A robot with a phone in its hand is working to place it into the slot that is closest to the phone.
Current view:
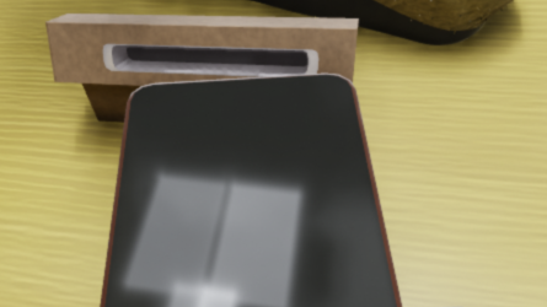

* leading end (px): (239, 85)
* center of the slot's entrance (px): (206, 60)
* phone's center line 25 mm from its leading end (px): (241, 140)
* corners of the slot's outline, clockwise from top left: (110, 45), (308, 50), (307, 77), (113, 69)
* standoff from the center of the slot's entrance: 24 mm
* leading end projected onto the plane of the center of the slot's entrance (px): (252, 67)
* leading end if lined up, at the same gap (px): (189, 77)
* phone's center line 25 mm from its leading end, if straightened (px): (223, 108)
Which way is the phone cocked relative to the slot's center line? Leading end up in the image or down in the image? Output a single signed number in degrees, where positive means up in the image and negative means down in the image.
25
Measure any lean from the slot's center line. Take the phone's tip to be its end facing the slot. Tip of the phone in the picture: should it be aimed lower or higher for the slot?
lower
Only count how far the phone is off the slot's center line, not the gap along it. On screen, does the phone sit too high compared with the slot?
No
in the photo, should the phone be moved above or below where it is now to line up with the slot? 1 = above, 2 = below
1
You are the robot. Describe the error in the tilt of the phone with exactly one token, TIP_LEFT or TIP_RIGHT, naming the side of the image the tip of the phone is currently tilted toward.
TIP_LEFT
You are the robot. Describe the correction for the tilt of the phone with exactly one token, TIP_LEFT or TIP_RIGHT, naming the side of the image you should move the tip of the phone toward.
TIP_RIGHT
